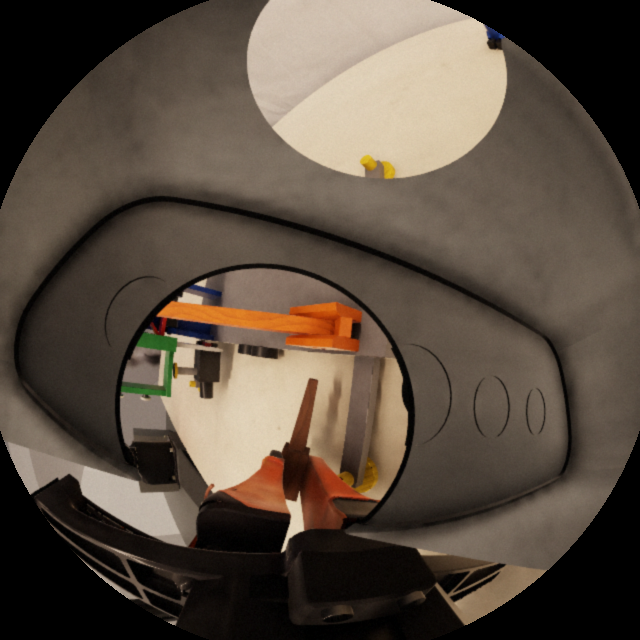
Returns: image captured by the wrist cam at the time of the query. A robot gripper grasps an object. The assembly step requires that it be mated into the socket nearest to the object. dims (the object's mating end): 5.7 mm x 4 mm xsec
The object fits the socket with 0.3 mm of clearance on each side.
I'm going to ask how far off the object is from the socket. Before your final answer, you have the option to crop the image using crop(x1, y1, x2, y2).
crop(250, 310, 380, 440)
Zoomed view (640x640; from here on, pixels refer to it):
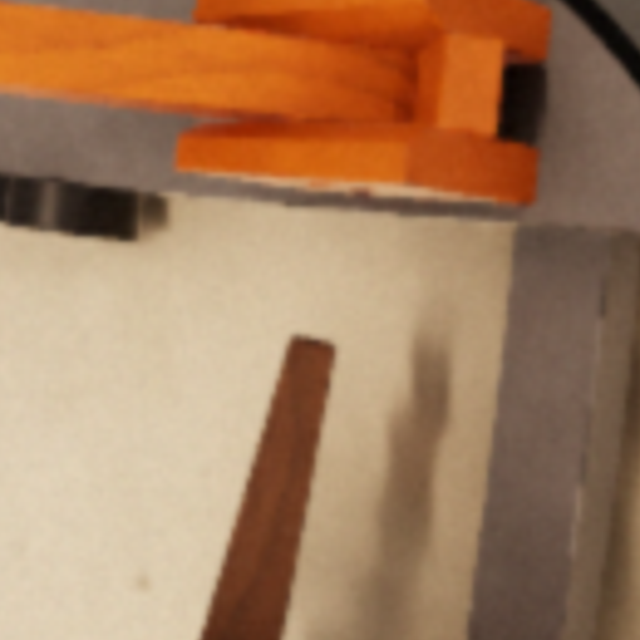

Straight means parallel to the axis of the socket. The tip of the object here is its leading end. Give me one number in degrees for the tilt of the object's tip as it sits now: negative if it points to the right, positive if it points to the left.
-8.1°

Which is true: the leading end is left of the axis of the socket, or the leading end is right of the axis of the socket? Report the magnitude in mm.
0 mm

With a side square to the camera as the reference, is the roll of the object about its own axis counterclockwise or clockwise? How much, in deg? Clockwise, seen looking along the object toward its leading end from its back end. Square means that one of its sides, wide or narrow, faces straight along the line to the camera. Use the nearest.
Unclear from this view: somewhere between 17.0° clockwise and 25.0° counterclockwise. A closer look or another angle would help.

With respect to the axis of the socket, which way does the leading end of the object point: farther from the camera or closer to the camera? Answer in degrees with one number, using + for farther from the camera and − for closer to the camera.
-1.4

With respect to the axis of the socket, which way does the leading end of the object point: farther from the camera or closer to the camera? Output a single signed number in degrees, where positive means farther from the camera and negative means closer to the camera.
-1.4

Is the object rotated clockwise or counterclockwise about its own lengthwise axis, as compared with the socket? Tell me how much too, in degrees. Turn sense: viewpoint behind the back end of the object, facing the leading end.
Hard to tell from this view: probably between 17.0° clockwise and 25.0° counterclockwise. I'd look again from closer, or from another side.

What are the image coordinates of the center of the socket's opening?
(328, 184)

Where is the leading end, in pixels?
(314, 340)

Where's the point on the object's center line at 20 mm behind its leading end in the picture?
(271, 519)

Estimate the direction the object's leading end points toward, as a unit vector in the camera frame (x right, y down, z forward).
[0.23, -0.96, 0.13]

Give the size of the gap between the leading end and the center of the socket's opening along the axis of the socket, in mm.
16

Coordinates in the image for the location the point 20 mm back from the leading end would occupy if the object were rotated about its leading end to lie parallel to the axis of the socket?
(297, 524)

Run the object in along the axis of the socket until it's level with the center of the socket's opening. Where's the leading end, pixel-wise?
(328, 185)
